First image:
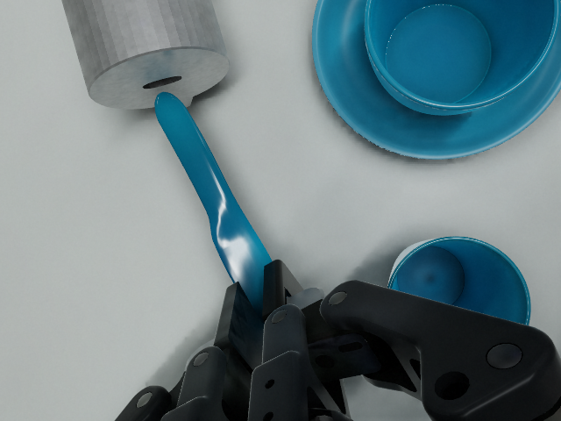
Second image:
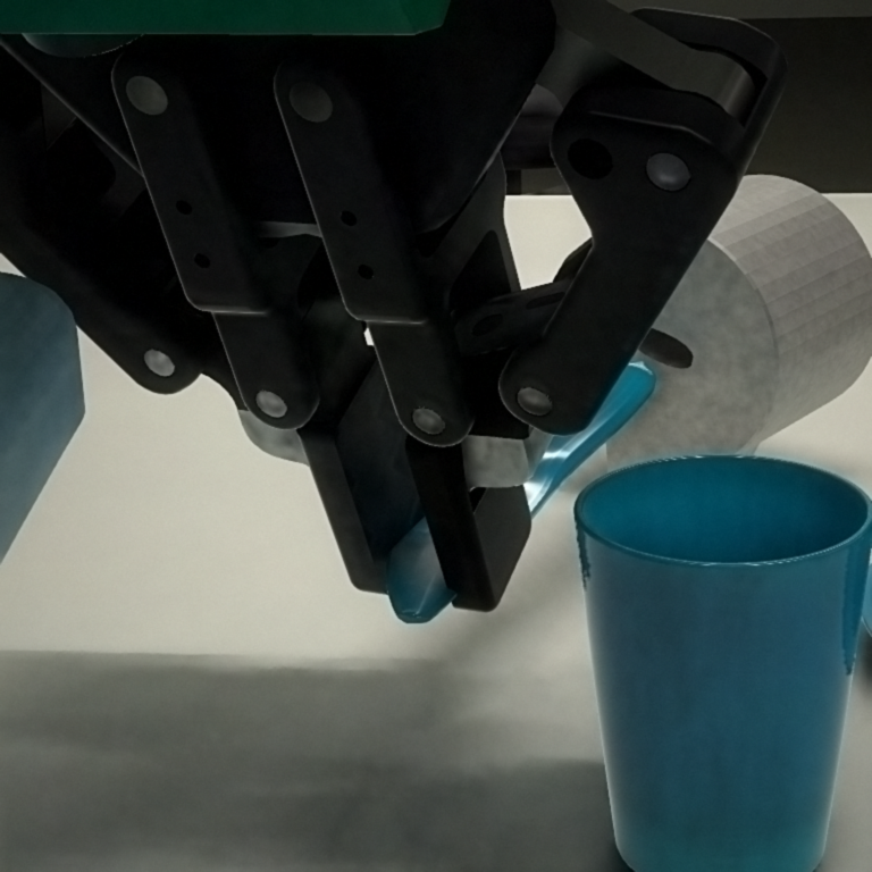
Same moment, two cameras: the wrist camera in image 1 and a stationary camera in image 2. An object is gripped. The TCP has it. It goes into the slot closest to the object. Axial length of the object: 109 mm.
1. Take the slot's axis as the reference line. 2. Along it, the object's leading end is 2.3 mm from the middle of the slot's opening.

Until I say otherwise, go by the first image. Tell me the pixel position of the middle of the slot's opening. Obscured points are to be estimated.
[162, 82]
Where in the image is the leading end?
[160, 93]
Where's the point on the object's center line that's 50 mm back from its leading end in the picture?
[223, 210]
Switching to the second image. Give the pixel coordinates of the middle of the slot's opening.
[661, 347]
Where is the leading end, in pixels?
[641, 365]
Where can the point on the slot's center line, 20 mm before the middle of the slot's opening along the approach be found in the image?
[605, 374]
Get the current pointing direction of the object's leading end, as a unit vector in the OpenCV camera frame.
[0.45, -0.38, 0.81]
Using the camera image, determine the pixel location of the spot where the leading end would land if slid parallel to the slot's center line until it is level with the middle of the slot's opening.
[648, 362]
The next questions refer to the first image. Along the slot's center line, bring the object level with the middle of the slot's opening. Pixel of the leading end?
[159, 87]
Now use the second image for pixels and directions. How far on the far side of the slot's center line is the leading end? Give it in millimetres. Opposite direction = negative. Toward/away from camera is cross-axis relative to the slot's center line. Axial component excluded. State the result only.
4.6
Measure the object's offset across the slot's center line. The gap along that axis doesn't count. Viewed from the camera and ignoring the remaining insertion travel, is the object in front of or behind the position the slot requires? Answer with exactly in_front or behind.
behind
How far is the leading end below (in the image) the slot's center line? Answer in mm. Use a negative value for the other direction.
1.6
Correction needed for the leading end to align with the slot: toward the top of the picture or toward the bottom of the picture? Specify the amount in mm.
up, 1.6 mm
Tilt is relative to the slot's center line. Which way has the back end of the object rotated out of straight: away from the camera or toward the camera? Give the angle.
Toward the camera, 8°
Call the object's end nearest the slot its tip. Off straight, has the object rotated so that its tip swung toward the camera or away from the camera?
Away from the camera
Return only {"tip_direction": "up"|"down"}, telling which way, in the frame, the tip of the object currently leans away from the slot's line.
{"tip_direction": "up"}
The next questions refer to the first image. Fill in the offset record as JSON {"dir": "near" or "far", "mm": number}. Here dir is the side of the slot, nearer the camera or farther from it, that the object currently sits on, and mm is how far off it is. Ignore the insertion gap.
{"dir": "far", "mm": 4.6}
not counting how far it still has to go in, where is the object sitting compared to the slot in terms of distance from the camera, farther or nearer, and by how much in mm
farther, 4.6 mm
